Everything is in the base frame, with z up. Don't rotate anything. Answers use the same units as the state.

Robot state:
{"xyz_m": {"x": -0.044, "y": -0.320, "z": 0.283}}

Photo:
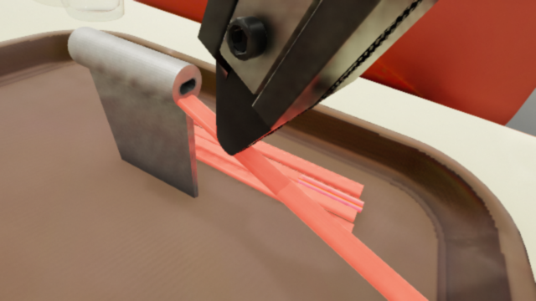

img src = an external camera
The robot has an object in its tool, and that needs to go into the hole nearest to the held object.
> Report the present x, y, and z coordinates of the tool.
{"x": -0.044, "y": -0.320, "z": 0.283}

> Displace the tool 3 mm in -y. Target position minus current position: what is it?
{"x": 0.000, "y": -0.003, "z": 0.000}
